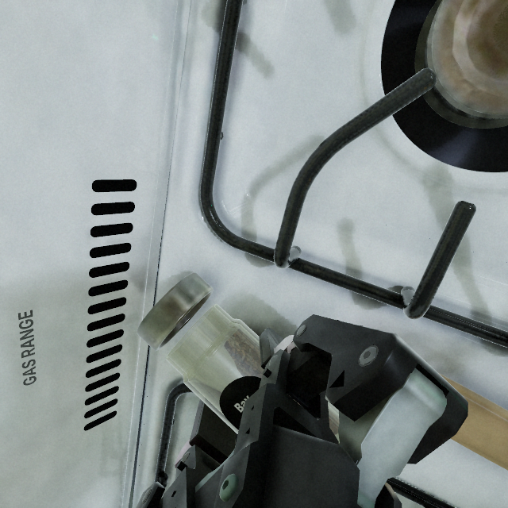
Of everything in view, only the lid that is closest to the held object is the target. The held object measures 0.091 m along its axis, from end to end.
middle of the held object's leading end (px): (191, 330)
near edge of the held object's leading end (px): (189, 328)
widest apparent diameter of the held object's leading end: 75 px
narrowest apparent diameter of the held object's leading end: 5 px
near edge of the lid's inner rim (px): (183, 317)
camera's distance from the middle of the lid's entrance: 19.1 cm
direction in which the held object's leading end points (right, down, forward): [-0.75, -0.66, 0.09]
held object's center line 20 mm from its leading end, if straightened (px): (219, 356)
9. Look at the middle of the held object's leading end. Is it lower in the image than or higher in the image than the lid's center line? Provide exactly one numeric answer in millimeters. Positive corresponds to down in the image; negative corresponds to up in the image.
+2.2
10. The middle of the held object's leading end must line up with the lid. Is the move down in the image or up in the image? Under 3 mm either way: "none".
none
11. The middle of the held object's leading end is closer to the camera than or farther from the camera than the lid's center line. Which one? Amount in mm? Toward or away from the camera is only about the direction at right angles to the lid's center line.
Can't tell exactly from this view: somewhere between 22.0 mm closer and 5.0 mm farther. I'd look again from closer, or from another side.
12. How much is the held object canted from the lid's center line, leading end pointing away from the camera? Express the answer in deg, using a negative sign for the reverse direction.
+1.1
